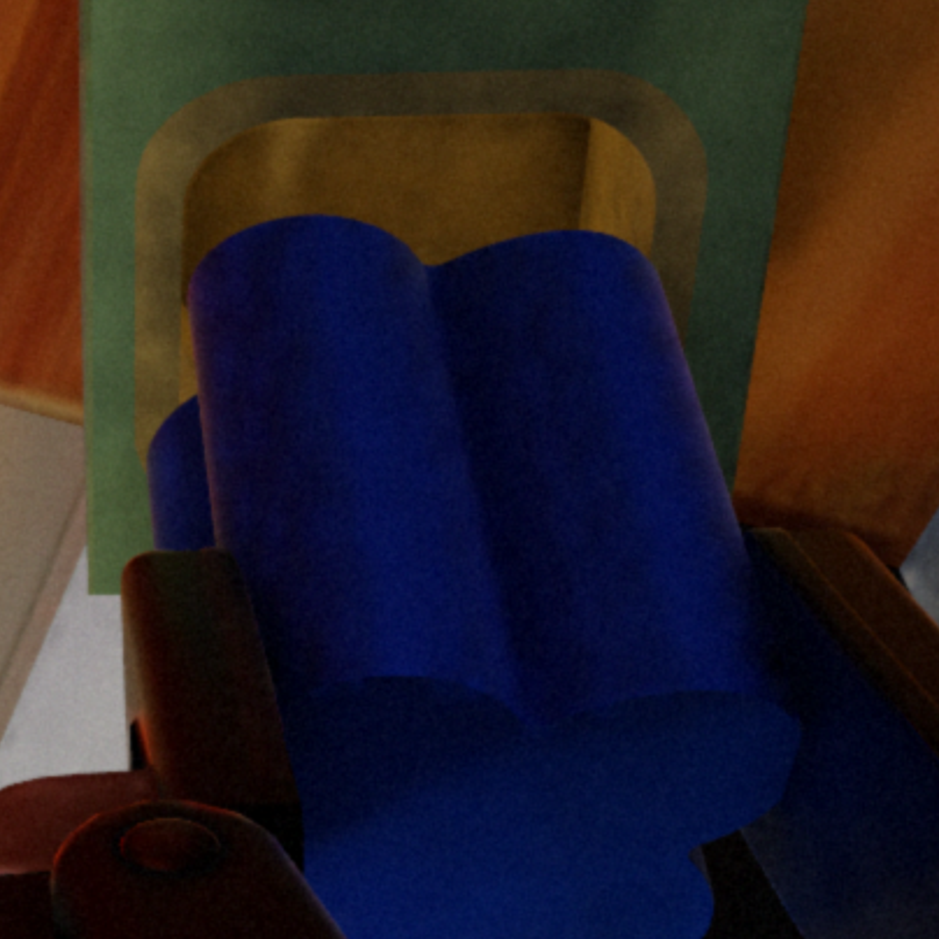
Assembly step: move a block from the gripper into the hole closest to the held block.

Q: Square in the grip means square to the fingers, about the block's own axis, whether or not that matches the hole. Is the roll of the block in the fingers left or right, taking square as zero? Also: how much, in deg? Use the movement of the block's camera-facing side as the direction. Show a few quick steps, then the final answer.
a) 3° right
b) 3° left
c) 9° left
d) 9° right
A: Across its leading end, its midline runs from [166, 372] to [622, 400]
Square in the fingers, that would run from [163, 396] to [629, 377]
So it's rolled about 9° right
Answer: d

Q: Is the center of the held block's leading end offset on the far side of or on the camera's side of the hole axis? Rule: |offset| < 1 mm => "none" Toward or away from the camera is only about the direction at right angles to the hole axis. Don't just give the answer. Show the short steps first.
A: Leading end at [395, 386], hole at [411, 316]
Gap along the axis ≈ 12.4 mm
Pushed straight in, it lands at [376, 297]
Its miss has a component of 25.4 px towards the camera
Scale that way ≈ 10.32 px/mm
Offset = 25.4 / 10.32 = 2.5 mm
Answer: camera's side

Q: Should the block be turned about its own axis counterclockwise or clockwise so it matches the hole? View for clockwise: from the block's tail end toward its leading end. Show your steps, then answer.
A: Across its leading end, its midline runs from [166, 372] to [622, 400]
Matched to the hole, that would run from [163, 394] to [629, 379]
So it's rolled about 8° clockwise
Answer: counterclockwise

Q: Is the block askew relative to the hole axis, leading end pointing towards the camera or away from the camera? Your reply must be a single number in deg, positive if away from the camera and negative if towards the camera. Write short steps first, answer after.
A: If it were straight, the block would be seen about 36° from end-on
It's seen about 49° from end-on
Its tail end leans 49 - 36 = 13° away from the camera, so its leading end points towards the camera
Answer: -13

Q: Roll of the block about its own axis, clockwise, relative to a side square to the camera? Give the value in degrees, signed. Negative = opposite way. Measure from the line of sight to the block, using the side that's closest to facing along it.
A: 20

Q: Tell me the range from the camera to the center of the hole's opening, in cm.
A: 20.4 cm

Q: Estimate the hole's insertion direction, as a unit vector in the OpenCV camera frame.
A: [0.05, -0.49, 0.87]

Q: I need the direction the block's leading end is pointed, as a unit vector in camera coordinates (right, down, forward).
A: [0.00, -0.67, 0.74]

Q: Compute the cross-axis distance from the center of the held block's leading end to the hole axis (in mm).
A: 3.4 mm
